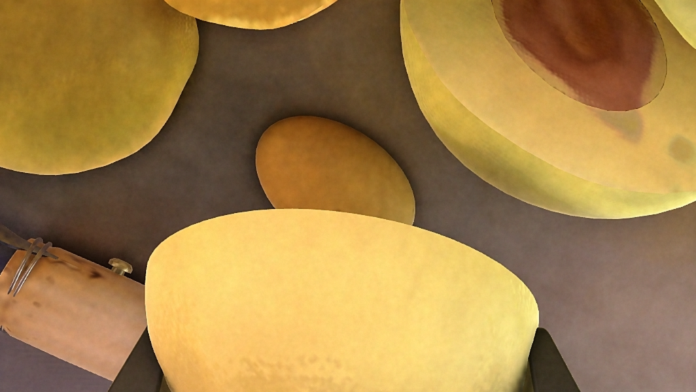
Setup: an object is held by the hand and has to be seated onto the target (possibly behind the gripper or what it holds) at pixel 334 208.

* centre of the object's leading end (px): (348, 305)
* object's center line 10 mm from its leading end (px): (345, 360)
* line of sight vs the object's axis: 64 degrees
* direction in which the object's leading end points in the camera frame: [0.05, -0.83, 0.56]
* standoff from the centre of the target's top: 36 mm
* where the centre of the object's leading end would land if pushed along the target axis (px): (357, 211)
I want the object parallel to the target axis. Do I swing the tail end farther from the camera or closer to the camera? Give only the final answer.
closer
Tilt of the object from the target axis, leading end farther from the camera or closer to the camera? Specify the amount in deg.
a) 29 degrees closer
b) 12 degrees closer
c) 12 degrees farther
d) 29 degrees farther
a
